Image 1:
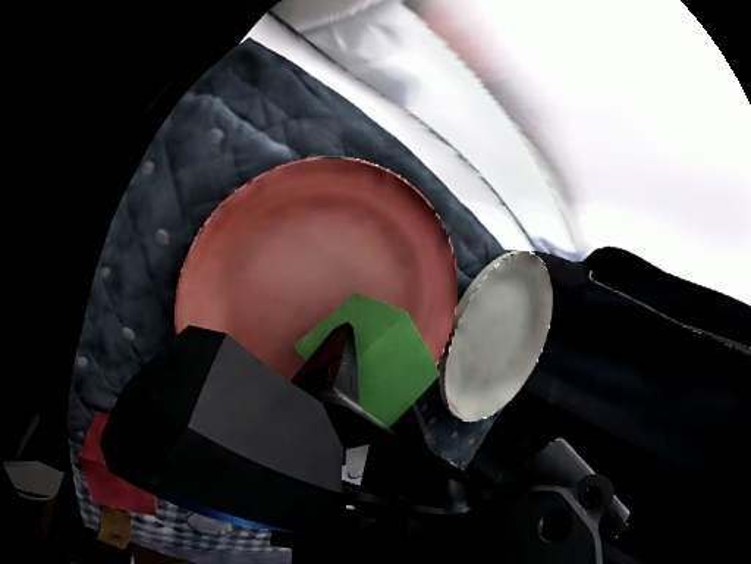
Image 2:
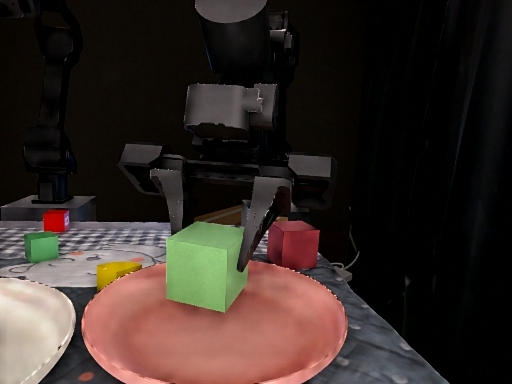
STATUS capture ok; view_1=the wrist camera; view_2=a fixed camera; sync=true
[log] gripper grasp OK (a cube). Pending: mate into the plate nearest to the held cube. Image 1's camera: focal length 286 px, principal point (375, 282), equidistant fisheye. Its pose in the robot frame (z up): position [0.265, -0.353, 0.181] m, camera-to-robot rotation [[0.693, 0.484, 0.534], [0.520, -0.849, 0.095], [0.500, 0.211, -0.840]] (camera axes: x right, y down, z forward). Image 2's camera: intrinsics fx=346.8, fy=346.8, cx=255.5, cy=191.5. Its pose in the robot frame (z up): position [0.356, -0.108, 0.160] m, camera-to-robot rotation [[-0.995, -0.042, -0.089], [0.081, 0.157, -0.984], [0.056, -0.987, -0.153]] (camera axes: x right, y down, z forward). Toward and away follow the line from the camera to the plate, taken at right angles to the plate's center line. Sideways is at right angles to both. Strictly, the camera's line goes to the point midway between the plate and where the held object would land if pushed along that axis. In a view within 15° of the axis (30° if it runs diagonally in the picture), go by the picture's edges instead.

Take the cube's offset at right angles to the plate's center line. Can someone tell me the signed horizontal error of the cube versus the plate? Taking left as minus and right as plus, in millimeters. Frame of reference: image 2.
-9.3 mm
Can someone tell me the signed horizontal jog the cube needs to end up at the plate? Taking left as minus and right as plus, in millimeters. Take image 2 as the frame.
+9.3 mm
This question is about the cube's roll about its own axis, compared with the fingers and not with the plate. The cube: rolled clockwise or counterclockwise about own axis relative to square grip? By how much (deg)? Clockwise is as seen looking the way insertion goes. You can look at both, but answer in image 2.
Clockwise, 9 degrees
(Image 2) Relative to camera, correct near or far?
Near
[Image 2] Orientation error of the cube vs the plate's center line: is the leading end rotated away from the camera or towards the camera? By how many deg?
Away, 4 degrees
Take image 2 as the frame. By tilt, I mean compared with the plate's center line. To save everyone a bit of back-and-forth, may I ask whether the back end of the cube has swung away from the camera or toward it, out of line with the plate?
Toward
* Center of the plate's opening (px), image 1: (342, 323)
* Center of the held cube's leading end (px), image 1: (346, 346)
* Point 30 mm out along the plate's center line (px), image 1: (365, 342)
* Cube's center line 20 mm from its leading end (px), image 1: (362, 358)
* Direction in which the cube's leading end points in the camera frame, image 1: [-0.54, -0.16, 0.83]
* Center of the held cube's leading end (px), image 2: (208, 290)
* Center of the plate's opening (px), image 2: (220, 299)
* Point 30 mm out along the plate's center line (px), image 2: (221, 263)
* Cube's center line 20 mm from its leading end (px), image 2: (209, 268)
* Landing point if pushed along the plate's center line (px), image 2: (208, 293)
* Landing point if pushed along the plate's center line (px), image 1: (344, 345)
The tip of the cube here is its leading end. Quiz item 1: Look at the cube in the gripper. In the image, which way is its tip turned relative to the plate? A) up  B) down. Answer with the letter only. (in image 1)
B
